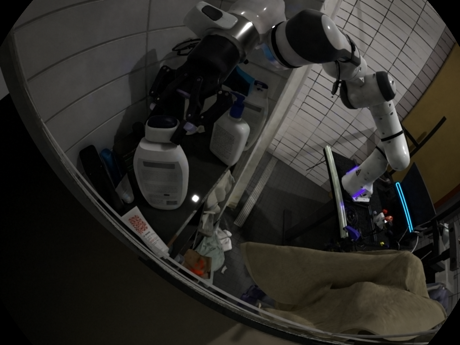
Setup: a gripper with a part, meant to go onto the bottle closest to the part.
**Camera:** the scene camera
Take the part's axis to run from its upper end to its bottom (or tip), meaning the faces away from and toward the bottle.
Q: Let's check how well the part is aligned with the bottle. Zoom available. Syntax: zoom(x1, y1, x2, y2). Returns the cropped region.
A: zoom(110, 90, 210, 190)
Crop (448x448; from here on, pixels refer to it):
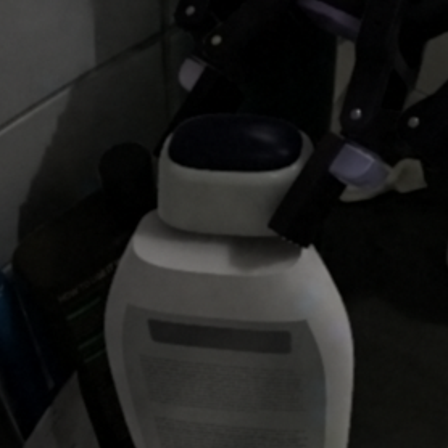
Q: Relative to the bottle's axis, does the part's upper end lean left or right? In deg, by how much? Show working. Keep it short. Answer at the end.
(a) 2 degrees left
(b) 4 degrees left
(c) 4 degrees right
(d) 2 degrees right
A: Bottom at (241, 200)
30 mm back along its center line: (233, 136)
If it were straight, that would be at (239, 133)
The difference has a component of 6.0 px left
At about 3.06 px/mm, that's 6.0 / 3.06 = 2.0 mm
Its upper end leans asin(2.0 / 30) = 4° that way, so its bottom points right
Final answer: b
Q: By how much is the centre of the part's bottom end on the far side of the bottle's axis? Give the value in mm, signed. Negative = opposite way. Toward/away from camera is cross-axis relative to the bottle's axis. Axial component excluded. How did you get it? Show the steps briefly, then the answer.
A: Bottom at (241, 200), bottle at (218, 238)
Gap along the axis ≈ 5.9 mm
Pushed straight on, it lands at (241, 212)
Its miss has a component of 24.0 px away from the camera
Scale that way ≈ 2.01 px/mm
Offset = 24.0 / 2.01 = 11.9 mm
Final answer: 11.9
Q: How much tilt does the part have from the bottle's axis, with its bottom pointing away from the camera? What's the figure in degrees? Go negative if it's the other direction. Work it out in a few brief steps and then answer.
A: If it were straight, the part would be seen about 47° from end-on
It's seen about 44° from end-on
Its upper end leans 47 - 44 = 3° towards the camera, so its bottom points away from the camera
Final answer: 3
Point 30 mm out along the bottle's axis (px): (213, 172)
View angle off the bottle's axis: 44 degrees
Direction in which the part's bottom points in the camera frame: [-0.19, 0.52, 0.83]
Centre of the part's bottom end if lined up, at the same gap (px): (217, 226)
